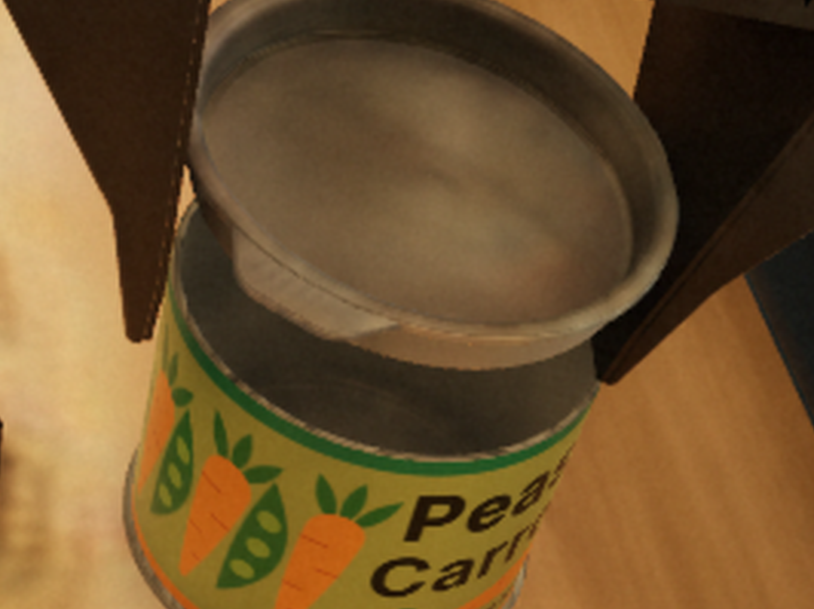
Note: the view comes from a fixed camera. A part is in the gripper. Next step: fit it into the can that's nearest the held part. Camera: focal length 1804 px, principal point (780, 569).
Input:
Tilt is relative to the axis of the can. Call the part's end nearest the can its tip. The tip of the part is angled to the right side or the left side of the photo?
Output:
It is angled to the left side.

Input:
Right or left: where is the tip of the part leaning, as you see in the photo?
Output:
left

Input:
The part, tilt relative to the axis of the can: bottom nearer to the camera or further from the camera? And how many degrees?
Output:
Further, 2.4 deg

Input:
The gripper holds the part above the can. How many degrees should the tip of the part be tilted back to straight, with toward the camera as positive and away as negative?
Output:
+2.4°

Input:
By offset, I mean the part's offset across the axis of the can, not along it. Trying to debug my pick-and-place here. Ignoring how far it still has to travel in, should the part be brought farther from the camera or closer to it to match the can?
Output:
Farther

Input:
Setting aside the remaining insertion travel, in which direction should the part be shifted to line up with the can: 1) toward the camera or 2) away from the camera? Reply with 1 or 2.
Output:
2
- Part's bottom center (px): (421, 195)
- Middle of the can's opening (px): (400, 292)
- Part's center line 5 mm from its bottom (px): (430, 168)
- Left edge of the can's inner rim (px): (186, 225)
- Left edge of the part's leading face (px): (194, 115)
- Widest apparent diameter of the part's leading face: 466 px
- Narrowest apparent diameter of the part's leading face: 305 px
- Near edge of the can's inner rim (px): (356, 442)
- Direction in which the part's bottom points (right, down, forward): [-0.39, 0.56, 0.74]
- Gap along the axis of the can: 25 mm
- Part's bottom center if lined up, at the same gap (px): (438, 161)
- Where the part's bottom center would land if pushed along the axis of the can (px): (383, 327)
